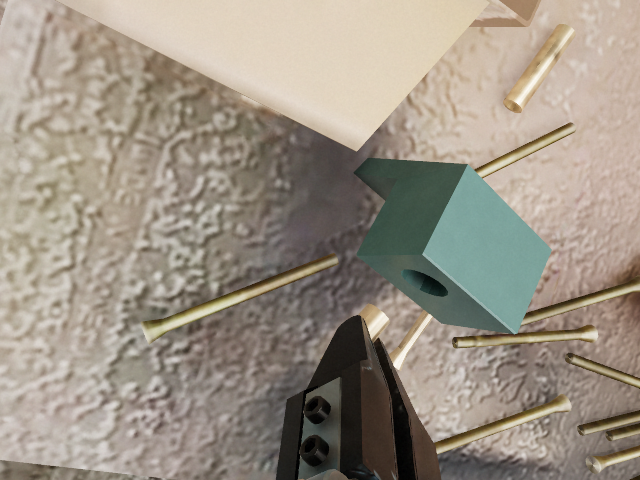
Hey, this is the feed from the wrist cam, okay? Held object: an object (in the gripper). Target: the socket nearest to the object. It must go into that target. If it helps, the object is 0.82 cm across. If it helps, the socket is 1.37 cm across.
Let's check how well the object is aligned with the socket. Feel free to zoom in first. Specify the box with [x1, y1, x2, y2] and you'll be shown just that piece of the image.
[300, 220, 470, 390]
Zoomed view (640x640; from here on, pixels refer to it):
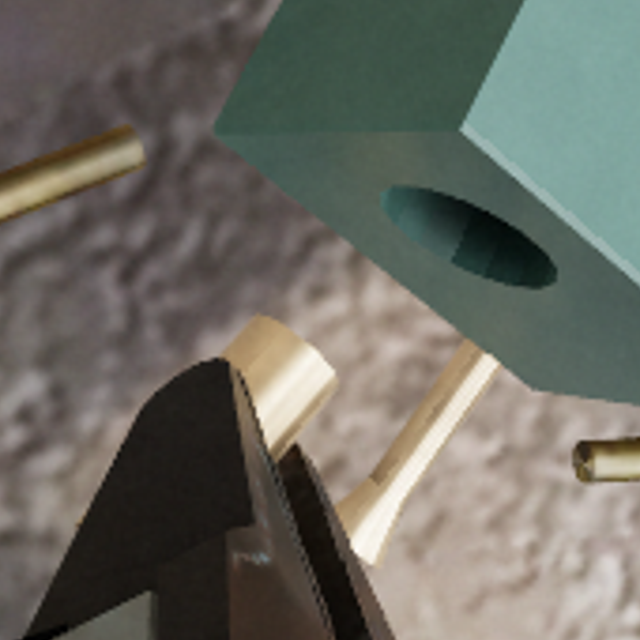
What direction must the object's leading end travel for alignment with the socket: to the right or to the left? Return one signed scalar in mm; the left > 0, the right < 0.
-7
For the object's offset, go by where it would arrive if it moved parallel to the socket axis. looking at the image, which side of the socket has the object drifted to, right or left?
left
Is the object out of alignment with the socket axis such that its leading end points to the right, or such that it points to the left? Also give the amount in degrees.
right, 12°
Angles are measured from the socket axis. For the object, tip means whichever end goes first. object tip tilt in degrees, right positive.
12
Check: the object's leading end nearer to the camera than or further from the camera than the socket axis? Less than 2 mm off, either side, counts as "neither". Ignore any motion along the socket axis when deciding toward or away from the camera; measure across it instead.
further
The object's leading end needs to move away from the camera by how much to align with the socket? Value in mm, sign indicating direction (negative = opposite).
-9
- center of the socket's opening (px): (467, 238)
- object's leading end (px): (294, 352)
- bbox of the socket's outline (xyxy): [380, 186, 557, 288]
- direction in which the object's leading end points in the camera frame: [0.65, -0.69, 0.30]
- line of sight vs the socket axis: 71°
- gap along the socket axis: 11 mm
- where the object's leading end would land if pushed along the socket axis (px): (359, 228)
